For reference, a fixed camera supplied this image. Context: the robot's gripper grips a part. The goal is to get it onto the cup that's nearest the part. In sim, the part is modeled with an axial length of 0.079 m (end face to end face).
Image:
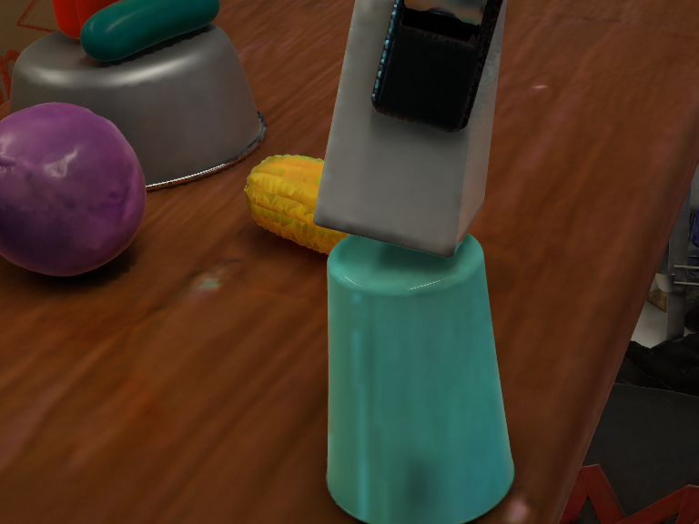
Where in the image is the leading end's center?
[400, 217]

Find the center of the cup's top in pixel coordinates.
[404, 250]

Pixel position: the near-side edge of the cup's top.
[407, 287]

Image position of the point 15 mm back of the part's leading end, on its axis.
[408, 160]

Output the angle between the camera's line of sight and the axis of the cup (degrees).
64°

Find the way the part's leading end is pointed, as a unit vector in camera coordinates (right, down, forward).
[-0.12, 0.89, 0.44]

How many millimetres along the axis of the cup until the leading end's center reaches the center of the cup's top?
6.5 mm

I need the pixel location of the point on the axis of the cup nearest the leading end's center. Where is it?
[402, 226]

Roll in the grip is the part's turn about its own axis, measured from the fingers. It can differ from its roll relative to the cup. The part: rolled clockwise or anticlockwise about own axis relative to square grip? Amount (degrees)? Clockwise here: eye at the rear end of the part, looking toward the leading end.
clockwise, 8°

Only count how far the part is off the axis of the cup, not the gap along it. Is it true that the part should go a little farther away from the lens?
No

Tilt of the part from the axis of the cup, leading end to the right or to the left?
left

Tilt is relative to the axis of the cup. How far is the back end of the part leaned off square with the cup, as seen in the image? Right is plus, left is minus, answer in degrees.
12°

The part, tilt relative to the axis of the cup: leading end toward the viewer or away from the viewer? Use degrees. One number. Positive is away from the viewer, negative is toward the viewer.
-1

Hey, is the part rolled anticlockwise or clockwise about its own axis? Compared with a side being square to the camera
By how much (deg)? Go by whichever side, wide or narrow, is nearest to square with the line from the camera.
clockwise, 12°
